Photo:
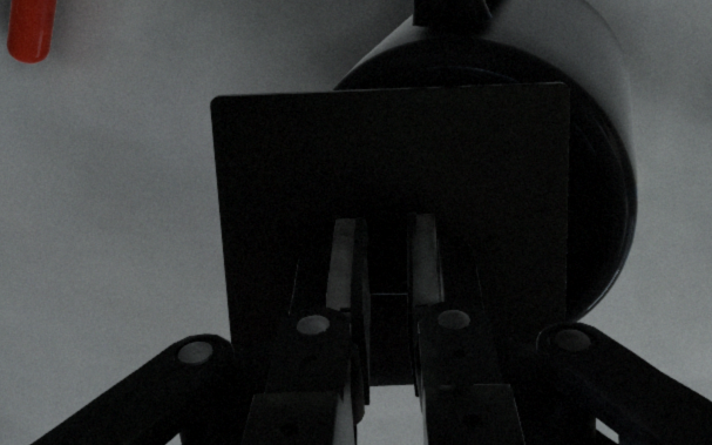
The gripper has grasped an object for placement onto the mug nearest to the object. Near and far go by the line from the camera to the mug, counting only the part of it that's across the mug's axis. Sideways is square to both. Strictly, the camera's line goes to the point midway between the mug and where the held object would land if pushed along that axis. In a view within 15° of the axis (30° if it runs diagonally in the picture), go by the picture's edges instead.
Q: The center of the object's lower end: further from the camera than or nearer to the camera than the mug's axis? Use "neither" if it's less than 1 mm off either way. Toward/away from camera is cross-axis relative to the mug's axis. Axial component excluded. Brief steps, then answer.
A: Leading end at (395, 254), mug at (457, 208)
Gap along the axis ≈ 16.1 mm
Pushed straight on, it lands at (411, 223)
Its miss has a component of 33.7 px further from the camera
Scale that way ≈ 3.64 px/mm
Offset = 33.7 / 3.64 = 9.3 mm
=> Further
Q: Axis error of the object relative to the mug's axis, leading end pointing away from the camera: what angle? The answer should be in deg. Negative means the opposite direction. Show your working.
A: Leading end at (395, 254)
10 mm back along its center line: (396, 271)
If it were straight, that would be at (384, 275)
The difference has a component of 7.7 px nearer to the camera
At about 3.92 px/mm, that's 7.7 / 3.92 = 2.0 mm
Its rear end leans asin(2.0 / 10) = 12° that way, so its leading end points further from the camera
=> 12
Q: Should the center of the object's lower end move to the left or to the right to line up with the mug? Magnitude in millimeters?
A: Right, 8.6 mm
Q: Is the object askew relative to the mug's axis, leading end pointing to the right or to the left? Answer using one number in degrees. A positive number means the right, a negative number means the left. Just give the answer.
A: -12
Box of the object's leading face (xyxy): [210, 81, 567, 410]
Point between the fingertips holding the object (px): (388, 248)
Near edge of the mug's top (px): (529, 61)
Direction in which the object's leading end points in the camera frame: [-0.02, -0.25, 0.97]
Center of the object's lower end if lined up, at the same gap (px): (445, 238)
